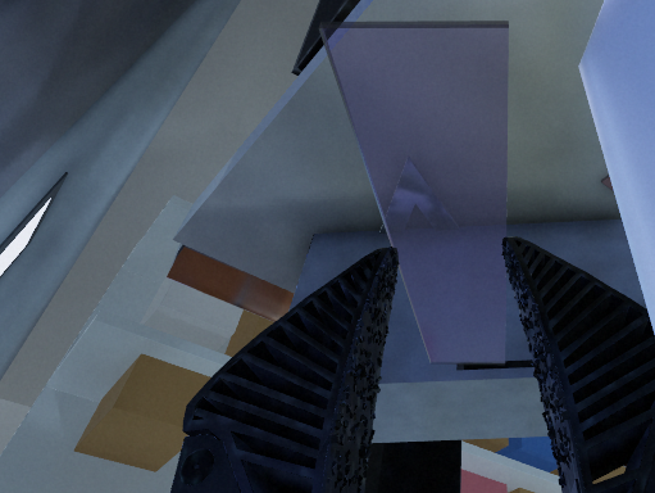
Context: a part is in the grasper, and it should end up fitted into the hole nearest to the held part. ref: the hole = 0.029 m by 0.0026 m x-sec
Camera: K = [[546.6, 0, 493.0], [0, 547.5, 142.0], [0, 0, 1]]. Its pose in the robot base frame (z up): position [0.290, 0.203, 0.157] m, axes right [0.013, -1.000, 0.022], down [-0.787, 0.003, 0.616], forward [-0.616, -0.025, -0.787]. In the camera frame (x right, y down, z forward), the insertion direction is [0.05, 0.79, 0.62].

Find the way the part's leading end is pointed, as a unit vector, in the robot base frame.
[-0.97, -0.03, -0.23]
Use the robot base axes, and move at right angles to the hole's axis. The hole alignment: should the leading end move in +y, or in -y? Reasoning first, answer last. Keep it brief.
Move right ≈ 12.3 mm, along [0.07, -0.99, -0.10]
Move away from the camera ≈ -1.0 mm, along [-0.01, 0.10, -0.99]
y: 12.3 × -0.99 + -1.0 × 0.1 = -12.3 mm
So: -y
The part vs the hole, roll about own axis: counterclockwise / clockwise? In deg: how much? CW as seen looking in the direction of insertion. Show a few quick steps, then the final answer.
Across its leading end, its midline runs from (430, 362) to (505, 362)
Matched to the hole, that would run from (430, 363) to (505, 361)
So it's rolled about 2° clockwise
So: clockwise, 2 deg
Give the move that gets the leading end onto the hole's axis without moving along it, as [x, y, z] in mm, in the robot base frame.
[0.8, -12.3, -0.2]
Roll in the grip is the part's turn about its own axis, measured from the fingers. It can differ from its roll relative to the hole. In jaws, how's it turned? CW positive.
+6°
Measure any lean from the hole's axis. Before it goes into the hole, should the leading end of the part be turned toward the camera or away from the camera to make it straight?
toward
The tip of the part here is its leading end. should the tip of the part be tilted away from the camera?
no
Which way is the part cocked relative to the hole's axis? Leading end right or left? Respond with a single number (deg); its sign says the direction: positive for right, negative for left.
-1
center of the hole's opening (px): (501, 364)
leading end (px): (468, 362)
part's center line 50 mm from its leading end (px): (459, 311)
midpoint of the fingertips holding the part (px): (448, 227)
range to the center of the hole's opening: 22.4 cm
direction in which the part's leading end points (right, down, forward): [0.01, 0.63, 0.78]
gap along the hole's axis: 3.1 mm
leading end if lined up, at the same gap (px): (500, 360)
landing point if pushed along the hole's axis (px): (468, 367)
